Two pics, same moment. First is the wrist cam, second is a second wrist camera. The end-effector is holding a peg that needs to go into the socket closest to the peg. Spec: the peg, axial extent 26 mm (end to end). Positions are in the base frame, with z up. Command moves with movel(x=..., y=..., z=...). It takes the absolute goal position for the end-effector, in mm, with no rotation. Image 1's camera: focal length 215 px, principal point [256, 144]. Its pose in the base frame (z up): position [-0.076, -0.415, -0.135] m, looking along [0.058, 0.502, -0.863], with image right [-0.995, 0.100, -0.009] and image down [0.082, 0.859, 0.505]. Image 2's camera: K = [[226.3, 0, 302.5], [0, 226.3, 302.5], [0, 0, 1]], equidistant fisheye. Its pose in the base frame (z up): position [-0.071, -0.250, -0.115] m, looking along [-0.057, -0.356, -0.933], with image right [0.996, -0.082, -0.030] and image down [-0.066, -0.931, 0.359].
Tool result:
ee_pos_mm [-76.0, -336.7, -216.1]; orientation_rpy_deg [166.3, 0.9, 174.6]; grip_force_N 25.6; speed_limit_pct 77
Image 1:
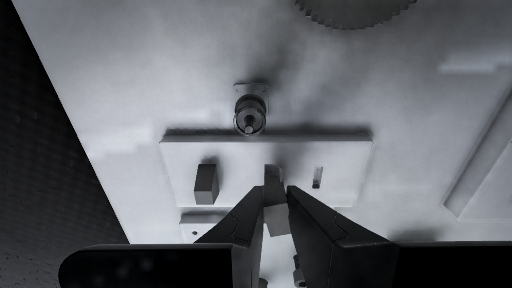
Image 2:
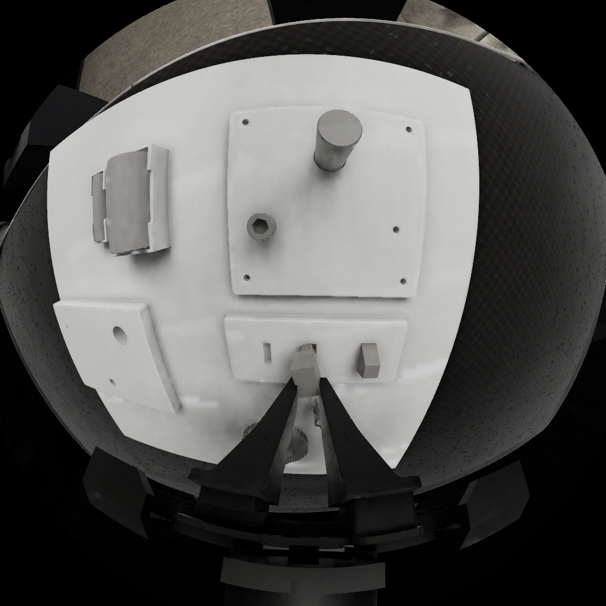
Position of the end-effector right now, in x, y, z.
[-76.0, -336.7, -216.1]
